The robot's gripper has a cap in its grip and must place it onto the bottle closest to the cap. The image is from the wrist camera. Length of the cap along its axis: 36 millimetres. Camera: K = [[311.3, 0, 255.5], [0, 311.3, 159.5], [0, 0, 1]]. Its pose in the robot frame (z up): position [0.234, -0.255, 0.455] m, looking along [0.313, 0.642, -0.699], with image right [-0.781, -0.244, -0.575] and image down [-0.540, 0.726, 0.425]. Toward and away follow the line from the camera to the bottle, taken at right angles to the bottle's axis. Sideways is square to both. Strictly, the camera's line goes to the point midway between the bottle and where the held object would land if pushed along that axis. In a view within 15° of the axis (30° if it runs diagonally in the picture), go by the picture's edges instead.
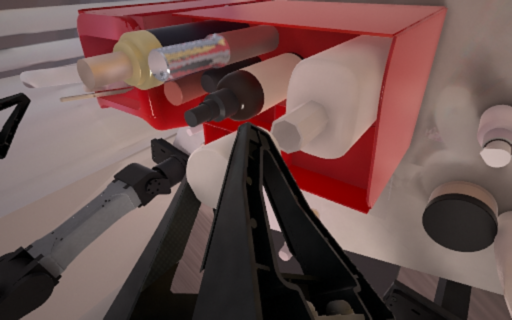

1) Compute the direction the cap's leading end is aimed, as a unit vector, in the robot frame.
[0.07, 0.21, -0.97]

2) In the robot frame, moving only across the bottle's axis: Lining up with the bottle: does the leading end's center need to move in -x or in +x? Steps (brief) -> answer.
Move down in the image ≈ 2.0 mm, along [-0.89, 0.45, 0.00]
Move away from the camera ≈ 1.8 mm, along [0.45, 0.89, 0.00]
x: 2.0 × -0.89 + 1.8 × 0.45 = -1.0 mm
=> -x

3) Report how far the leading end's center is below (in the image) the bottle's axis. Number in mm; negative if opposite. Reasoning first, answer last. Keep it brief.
Leading end at (255, 152), bottle at (285, 135)
Gap along the axis ≈ 28.1 mm
Pushed straight on, it lands at (285, 131)
Its miss has a component of 3.8 px up in the image
Scale that way ≈ 1.88 px/mm
Offset = 3.8 / 1.88 = 2.0 mm
=> -2.0

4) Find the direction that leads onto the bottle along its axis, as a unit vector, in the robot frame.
[0.00, 0.00, -1.00]

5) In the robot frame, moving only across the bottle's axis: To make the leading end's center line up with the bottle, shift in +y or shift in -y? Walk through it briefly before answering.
Move down in the image ≈ 2.0 mm, along [-0.89, 0.45, 0.00]
Move away from the camera ≈ 1.8 mm, along [0.45, 0.89, 0.00]
y: 2.0 × 0.45 + 1.8 × 0.89 = 2.5 mm
=> +y

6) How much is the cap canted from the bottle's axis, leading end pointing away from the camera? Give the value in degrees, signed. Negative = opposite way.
13

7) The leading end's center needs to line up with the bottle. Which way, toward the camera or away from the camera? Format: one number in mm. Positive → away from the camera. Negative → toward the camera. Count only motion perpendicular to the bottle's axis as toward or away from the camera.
1.8

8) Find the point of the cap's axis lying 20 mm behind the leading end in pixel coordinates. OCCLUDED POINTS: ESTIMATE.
(233, 166)

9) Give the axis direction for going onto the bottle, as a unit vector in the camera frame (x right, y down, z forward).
[0.57, -0.43, 0.70]

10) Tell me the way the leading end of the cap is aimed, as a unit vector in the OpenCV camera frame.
[0.45, -0.30, 0.84]

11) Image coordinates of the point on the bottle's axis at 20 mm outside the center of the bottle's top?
(265, 150)
